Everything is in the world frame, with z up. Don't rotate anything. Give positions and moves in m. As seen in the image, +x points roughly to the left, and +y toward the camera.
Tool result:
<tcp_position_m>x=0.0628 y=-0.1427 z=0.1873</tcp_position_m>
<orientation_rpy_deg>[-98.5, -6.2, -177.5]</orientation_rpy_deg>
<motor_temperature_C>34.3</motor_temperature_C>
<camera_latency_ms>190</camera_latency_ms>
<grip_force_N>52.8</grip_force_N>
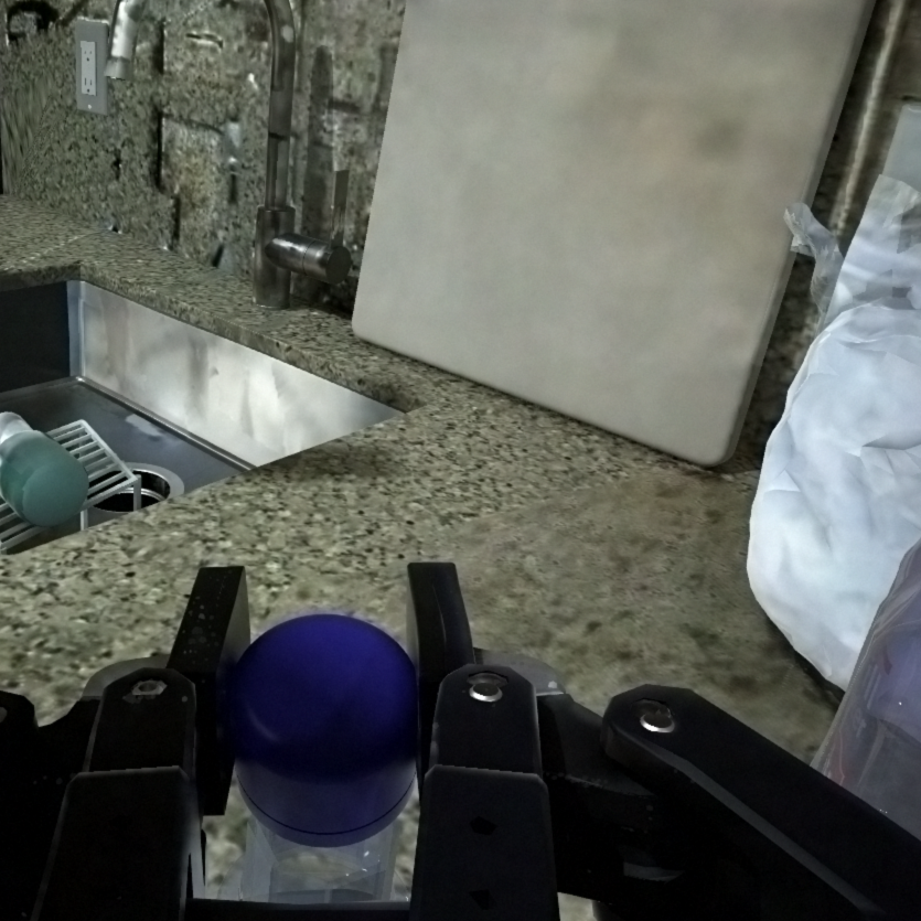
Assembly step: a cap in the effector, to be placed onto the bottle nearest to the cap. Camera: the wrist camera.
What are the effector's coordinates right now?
x=0.0628 y=-0.1427 z=0.1873
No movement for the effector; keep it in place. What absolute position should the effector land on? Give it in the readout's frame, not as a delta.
x=0.0628 y=-0.1427 z=0.1873
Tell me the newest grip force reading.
52.8 N
